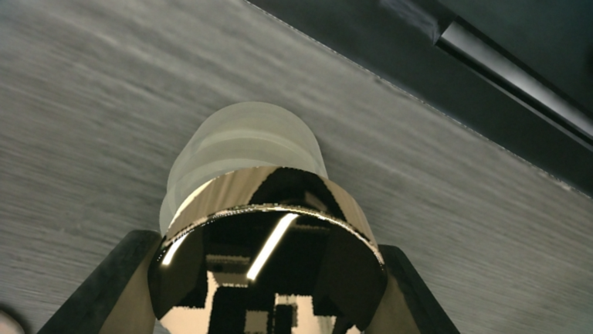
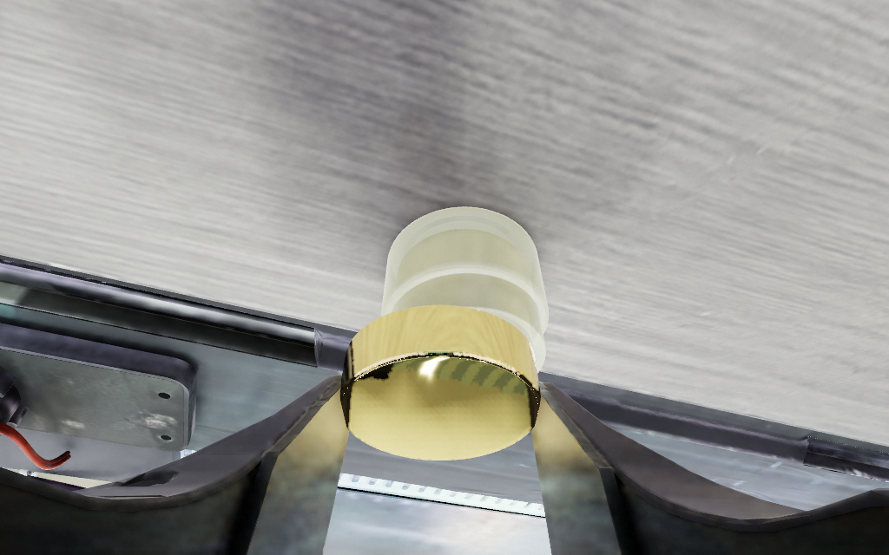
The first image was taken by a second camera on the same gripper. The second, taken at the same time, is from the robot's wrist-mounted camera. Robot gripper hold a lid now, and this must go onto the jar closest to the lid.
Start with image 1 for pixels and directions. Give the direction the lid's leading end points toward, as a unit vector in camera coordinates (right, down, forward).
[-0.05, -0.49, 0.87]

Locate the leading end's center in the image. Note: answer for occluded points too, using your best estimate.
[272, 251]

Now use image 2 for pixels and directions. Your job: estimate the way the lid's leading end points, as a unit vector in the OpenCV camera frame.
[0.00, -0.70, 0.71]

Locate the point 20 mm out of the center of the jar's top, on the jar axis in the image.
[468, 419]

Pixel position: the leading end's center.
[440, 367]

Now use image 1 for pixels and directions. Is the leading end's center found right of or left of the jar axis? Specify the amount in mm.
right, 8 mm

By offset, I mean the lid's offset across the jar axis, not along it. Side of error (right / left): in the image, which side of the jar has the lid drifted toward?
Right

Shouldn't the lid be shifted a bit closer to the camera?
Yes

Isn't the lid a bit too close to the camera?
No

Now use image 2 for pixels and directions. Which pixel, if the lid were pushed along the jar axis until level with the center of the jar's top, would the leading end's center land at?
[440, 355]

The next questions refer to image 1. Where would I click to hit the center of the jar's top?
[246, 232]

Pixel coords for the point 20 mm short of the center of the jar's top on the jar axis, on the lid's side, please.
[236, 294]

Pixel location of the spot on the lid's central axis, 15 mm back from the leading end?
[270, 300]

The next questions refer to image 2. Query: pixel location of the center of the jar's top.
[466, 359]

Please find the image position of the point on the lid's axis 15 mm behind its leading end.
[439, 413]

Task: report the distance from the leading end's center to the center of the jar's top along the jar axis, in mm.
4 mm

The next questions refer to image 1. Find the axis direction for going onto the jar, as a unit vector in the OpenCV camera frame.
[-0.05, -0.49, 0.87]

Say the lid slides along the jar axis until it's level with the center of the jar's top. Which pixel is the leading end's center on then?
[272, 240]

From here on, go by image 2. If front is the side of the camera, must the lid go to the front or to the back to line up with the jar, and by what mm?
To the back, 2 mm.

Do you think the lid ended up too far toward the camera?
Yes

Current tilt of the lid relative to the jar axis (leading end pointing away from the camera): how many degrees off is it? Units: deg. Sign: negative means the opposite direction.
0
